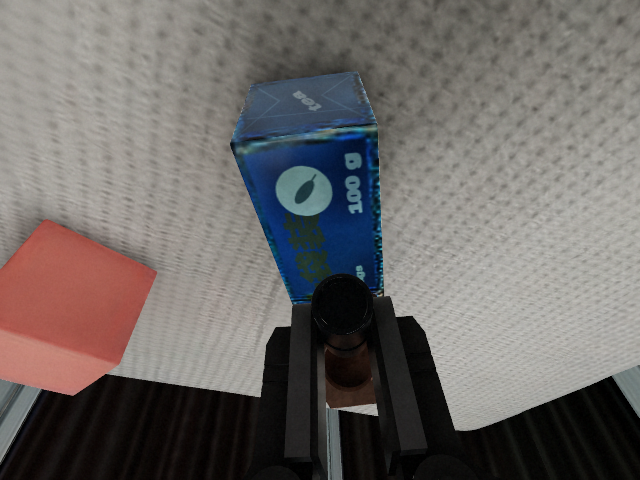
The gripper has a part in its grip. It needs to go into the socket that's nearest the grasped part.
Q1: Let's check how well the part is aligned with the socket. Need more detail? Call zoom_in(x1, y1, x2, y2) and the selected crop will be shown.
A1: zoom_in(250, 210, 450, 410)
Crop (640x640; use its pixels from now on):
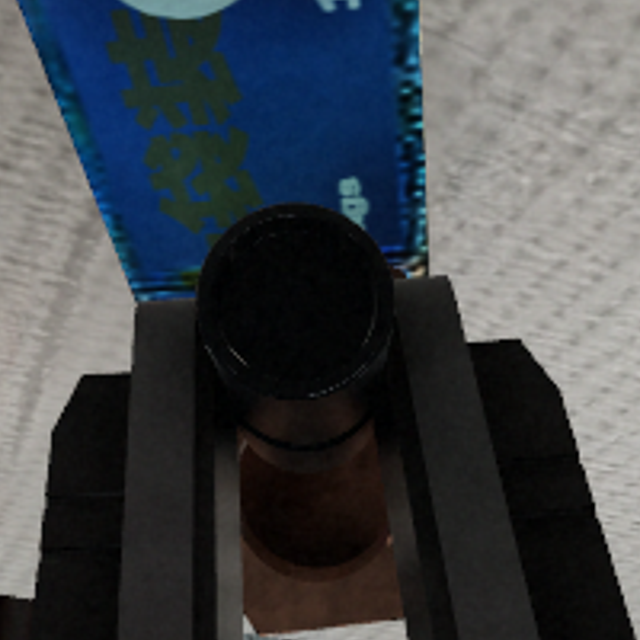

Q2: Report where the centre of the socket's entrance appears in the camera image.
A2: (313, 490)

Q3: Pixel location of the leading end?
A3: (305, 394)

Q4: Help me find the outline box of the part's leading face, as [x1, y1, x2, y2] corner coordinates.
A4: [231, 320, 380, 473]

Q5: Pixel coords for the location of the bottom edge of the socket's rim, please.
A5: (315, 582)

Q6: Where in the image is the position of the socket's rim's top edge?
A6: (312, 403)

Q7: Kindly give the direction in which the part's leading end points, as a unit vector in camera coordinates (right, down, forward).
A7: [0.09, 0.41, 0.91]

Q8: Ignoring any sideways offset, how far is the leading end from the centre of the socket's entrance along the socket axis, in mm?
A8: Unclear from nearly end-on: about 7 to 21 mm. A look from the side would settle it.

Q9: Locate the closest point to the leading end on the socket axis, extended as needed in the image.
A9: (311, 503)

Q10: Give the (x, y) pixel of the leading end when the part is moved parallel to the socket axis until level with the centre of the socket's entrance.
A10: (308, 394)

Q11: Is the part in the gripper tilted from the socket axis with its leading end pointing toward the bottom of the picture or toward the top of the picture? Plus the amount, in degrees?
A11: 9 deg down

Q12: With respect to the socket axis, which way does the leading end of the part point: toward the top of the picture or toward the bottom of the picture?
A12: down

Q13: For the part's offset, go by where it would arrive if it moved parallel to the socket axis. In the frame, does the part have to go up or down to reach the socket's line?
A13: It has to go down in the frame.

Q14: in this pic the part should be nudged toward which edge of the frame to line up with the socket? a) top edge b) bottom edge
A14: b
